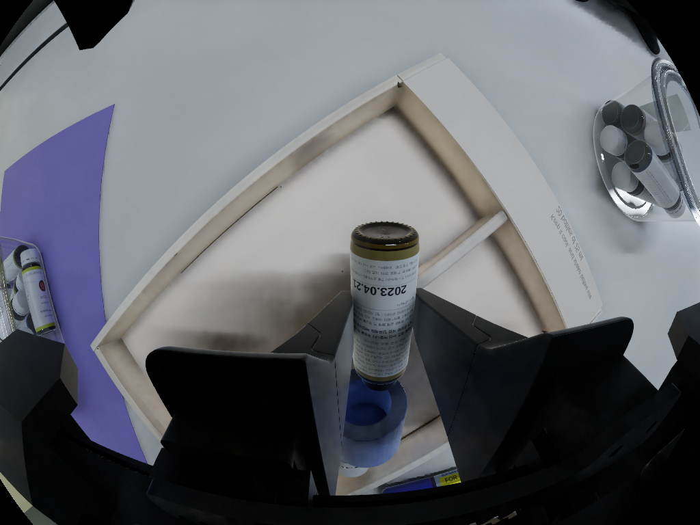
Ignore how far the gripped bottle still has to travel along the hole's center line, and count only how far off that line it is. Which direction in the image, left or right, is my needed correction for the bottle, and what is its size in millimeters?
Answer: Left, 7 mm

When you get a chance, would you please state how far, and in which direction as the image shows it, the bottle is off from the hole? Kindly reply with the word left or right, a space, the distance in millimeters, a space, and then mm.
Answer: right 7 mm

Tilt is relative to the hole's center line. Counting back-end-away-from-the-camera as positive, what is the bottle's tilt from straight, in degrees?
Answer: 9 degrees

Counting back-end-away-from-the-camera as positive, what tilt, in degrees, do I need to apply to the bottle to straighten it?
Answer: -9 degrees

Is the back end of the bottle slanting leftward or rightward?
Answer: It slants rightward.

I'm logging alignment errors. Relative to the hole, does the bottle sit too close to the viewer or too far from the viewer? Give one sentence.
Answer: It sits too far from the viewer.

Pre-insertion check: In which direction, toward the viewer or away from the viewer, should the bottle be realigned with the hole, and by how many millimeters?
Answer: Toward the viewer, 11 mm
